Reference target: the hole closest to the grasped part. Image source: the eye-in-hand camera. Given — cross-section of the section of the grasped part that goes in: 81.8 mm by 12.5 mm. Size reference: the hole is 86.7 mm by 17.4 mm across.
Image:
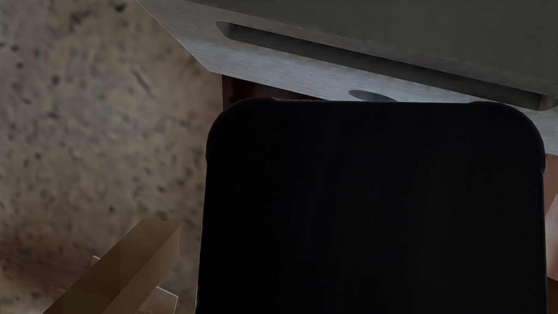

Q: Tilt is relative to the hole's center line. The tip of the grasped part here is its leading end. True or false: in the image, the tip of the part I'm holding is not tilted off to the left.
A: False

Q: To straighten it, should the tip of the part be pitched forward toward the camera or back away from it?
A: The tip should be pitched forward toward the camera.
